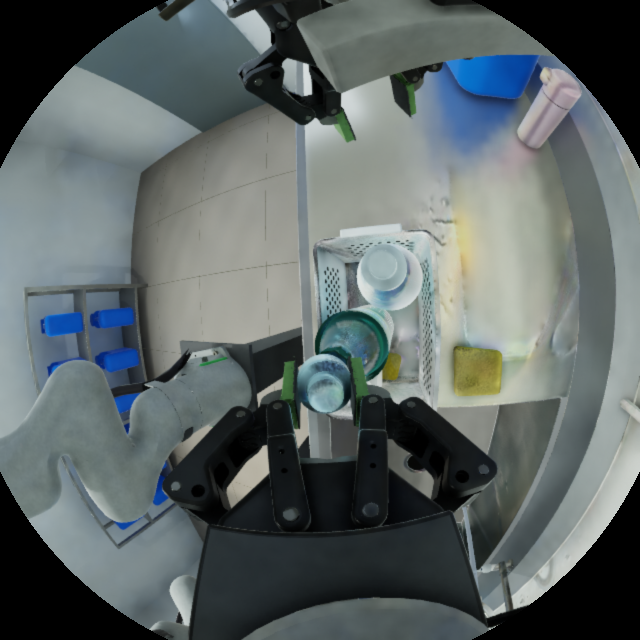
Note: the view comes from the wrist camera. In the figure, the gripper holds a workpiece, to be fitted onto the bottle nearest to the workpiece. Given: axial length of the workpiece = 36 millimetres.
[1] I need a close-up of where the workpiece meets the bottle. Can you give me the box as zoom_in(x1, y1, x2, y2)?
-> zoom_in(240, 310, 380, 450)
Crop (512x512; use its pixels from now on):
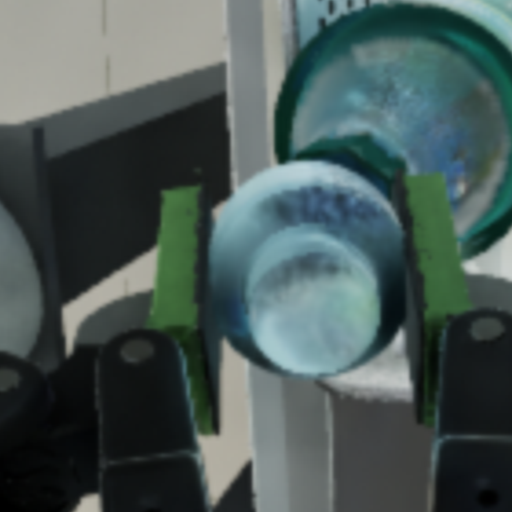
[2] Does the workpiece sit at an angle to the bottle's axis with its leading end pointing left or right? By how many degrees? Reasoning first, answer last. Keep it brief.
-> Leading end at (306, 254)
30 mm back along its center line: (313, 304)
If it were straight, that would be at (245, 317)
The difference has a component of 64.2 px right
At about 6.37 px/mm, that's 64.2 / 6.37 = 10.1 mm
Its back end leans asin(10.1 / 30) = 20° that way, so its leading end points left
Answer: 20 degrees left
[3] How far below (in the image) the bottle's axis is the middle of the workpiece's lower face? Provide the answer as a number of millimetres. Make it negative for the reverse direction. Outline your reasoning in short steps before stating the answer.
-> Leading end at (306, 254), bottle at (333, 212)
Gap along the axis ≈ 28.8 mm
Pushed straight on, it lands at (349, 210)
Its miss has a component of 3.2 px toward the top of the picture
Scale that way ≈ 4.5 px/mm
Offset = 3.2 / 4.5 = 0.7 mm
Answer: -0.7
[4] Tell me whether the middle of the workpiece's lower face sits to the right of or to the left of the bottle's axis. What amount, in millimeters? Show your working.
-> Leading end at (306, 254), bottle at (333, 212)
Gap along the axis ≈ 28.8 mm
Pushed straight on, it lands at (349, 210)
Its miss has a component of 15.5 px right
Scale that way ≈ 4.58 px/mm
Offset = 15.5 / 4.58 = 3.4 mm
Answer: 3.4 mm right
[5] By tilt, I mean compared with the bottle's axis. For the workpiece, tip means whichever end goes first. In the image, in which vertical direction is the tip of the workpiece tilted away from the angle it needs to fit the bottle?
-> Down
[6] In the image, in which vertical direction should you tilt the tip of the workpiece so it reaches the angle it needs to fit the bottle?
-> Up
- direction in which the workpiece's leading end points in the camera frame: [-0.01, -0.01, 1.00]
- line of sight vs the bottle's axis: 23 degrees
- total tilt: 20 degrees
